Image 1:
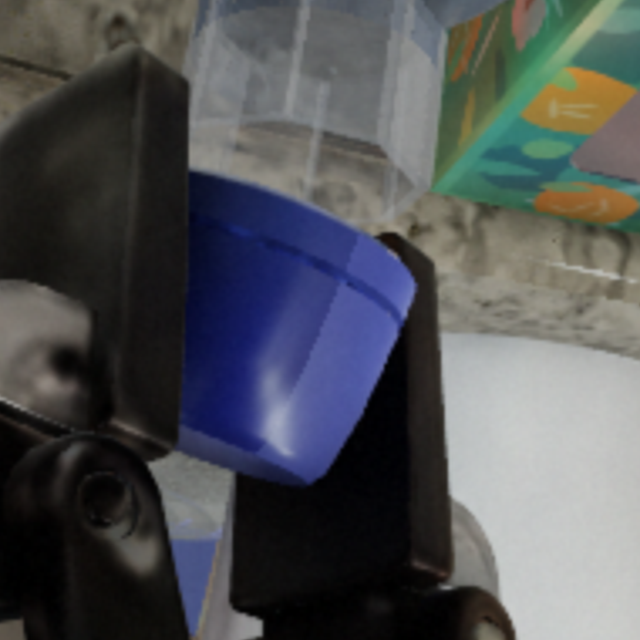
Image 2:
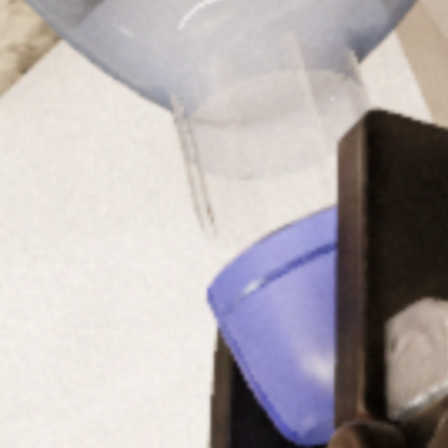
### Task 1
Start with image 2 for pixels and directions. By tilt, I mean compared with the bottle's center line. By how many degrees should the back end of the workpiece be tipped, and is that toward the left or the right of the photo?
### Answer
8°, toward the left.

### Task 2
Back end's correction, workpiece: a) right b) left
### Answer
b

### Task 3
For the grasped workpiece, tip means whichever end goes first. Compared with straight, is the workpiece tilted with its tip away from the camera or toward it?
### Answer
It's tilted with its tip toward the camera.

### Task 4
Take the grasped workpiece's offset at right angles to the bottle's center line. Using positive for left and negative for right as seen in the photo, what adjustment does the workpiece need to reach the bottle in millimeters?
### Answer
+1.9 mm

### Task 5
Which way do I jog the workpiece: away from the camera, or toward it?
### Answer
toward

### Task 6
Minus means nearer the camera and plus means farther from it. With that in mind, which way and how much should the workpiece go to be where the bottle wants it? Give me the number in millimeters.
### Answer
-2.0 mm

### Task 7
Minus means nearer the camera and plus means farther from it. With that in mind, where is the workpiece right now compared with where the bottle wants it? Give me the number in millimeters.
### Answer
+2.0 mm
